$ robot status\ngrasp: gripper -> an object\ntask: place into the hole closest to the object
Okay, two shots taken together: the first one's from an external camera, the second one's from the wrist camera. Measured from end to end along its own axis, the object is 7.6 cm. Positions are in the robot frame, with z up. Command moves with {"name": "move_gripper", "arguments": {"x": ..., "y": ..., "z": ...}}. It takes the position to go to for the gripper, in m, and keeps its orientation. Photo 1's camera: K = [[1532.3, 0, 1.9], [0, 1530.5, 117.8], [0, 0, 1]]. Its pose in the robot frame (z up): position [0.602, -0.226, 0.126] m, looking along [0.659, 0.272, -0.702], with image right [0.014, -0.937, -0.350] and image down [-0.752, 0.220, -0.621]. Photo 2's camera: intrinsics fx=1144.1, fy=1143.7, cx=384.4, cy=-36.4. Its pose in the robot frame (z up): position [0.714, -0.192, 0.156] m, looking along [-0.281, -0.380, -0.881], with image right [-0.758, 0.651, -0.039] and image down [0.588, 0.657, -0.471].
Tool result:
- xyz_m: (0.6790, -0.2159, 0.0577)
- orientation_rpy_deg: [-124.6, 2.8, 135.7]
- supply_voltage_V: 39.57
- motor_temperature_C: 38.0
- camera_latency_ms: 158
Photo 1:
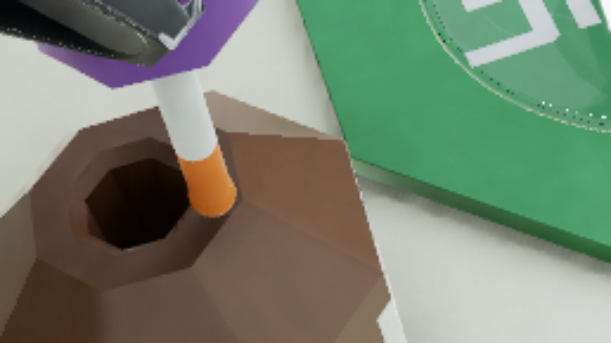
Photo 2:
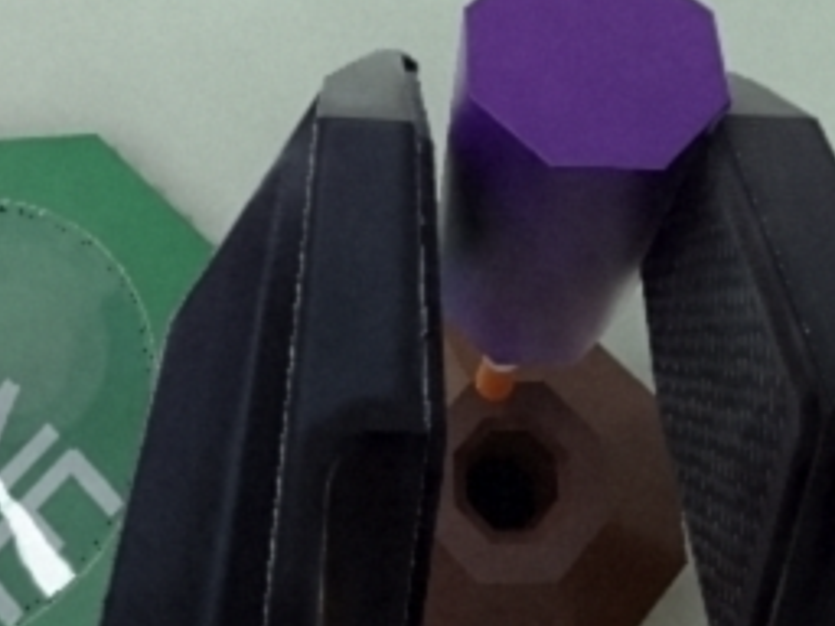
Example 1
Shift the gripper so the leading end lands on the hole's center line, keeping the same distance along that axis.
{"name": "move_gripper", "arguments": {"x": 0.6842, "y": -0.2069, "z": 0.0577}}
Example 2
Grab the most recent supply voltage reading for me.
39.57 V
